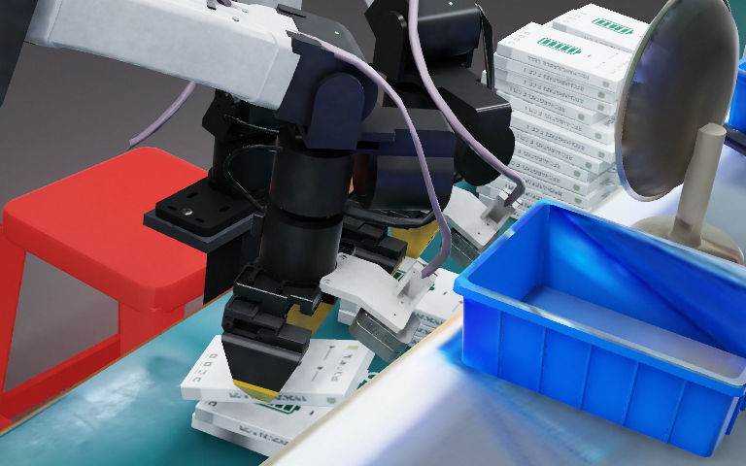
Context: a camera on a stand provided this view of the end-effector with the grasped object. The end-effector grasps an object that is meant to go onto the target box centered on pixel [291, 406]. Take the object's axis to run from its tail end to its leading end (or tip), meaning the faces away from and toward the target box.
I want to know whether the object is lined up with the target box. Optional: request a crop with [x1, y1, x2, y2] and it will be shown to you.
[80, 126, 420, 466]
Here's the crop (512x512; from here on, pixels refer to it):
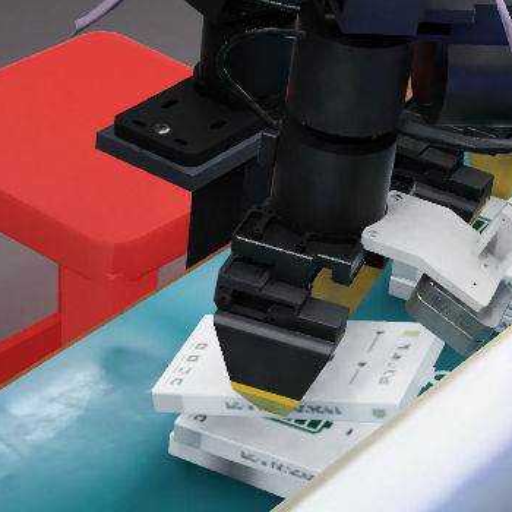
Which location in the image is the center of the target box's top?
(318, 421)
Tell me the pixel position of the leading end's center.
(301, 378)
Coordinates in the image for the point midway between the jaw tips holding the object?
(301, 371)
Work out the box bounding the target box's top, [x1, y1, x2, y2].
[173, 349, 460, 499]
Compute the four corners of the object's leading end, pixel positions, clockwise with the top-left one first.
(208, 335), (445, 344), (402, 424), (154, 412)
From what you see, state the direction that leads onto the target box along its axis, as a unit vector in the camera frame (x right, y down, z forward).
[-0.12, 0.87, 0.48]
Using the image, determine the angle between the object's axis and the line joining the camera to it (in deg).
60°
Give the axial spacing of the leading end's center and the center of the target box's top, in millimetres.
44.7 mm
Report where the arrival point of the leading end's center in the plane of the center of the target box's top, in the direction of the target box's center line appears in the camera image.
(294, 449)
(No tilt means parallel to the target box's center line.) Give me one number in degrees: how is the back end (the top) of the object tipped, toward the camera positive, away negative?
-4°
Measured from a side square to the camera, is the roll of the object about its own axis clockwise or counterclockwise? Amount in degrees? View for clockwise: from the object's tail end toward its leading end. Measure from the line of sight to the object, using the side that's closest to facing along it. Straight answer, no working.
Clockwise, 23°
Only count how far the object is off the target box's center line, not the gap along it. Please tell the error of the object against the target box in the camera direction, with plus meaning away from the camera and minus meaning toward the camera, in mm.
-26.7 mm
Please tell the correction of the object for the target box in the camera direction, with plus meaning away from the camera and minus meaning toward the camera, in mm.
+26.7 mm
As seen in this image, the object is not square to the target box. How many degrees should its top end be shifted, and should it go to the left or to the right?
13 degrees, to the right
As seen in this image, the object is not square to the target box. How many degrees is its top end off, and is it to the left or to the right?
13 degrees, to the left
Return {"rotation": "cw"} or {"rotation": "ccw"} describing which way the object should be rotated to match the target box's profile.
{"rotation": "cw"}
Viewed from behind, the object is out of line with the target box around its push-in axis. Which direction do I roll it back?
Clockwise
